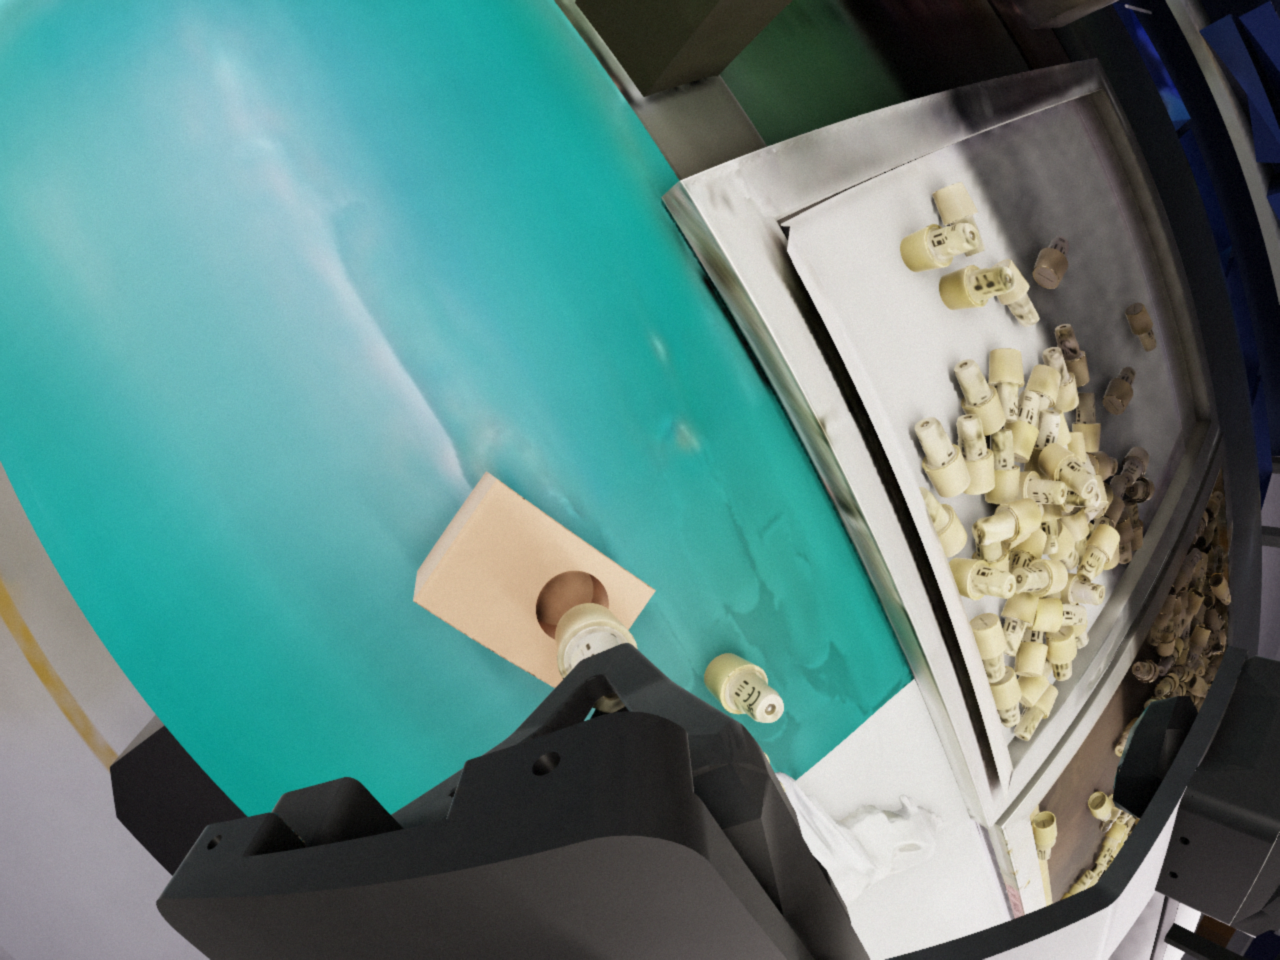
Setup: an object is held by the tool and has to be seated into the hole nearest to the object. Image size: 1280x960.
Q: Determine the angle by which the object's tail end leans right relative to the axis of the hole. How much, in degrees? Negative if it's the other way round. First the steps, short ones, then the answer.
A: Leading end at [587, 633]
10 mm back along its center line: [592, 645]
If it were straight, that would be at [596, 644]
The difference has a component of 3.3 px left
At about 3.39 px/mm, that's 3.3 / 3.39 = 1.0 mm
Its tail end leans asin(1.0 / 10) = 6° that way, so its leading end points right
Answer: -6
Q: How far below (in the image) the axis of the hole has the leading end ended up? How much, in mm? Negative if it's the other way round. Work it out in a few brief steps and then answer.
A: Leading end at [587, 633], hole at [572, 607]
Gap along the axis ≈ 10.5 mm
Pushed straight in, it lands at [579, 623]
Its miss has a component of 17.0 px down in the image
Scale that way ≈ 3.0 px/mm
Offset = 17.0 / 3.0 = 5.7 mm
Answer: 5.7
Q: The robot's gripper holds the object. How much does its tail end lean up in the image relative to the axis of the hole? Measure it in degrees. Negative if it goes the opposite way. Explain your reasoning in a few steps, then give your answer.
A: Leading end at [587, 633]
10 mm back along its center line: [592, 645]
If it were straight, that would be at [596, 644]
The difference has a component of 1.2 px down in the image
At about 3.25 px/mm, that's 1.2 / 3.25 = 0.4 mm
Its tail end leans asin(0.4 / 10) = 2° that way, so its leading end points up in the image
Answer: -2
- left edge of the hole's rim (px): [535, 610]
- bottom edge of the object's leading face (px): [588, 664]
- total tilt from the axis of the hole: 6°
